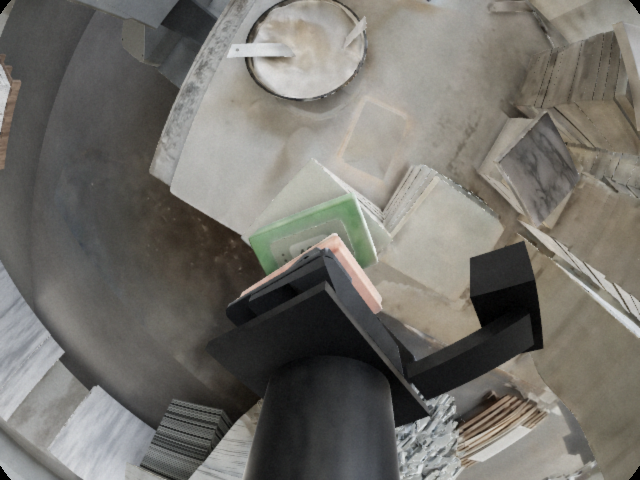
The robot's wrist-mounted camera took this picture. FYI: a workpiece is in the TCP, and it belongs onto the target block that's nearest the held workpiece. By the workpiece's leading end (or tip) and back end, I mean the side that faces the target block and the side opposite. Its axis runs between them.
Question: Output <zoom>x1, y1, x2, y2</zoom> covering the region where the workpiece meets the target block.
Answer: <zoom>210, 180, 450, 420</zoom>
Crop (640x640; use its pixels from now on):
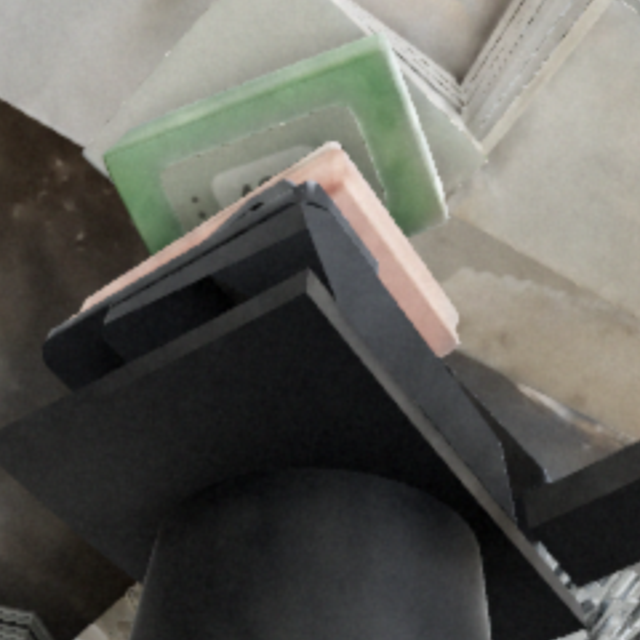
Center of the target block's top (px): (272, 191)
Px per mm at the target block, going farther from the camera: 3.1
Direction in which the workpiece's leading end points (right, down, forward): [0.00, -0.35, 0.94]
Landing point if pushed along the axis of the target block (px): (264, 285)

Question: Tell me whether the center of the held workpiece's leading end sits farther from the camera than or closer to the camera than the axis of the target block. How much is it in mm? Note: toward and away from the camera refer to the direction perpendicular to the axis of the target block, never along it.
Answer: 32.0 mm farther

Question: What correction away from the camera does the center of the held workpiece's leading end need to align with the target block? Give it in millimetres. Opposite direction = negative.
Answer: -32.0

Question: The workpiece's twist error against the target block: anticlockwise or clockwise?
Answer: The twist error is anticlockwise.

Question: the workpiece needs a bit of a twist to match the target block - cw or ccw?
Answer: cw

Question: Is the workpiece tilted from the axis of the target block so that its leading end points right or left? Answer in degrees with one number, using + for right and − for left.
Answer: -6
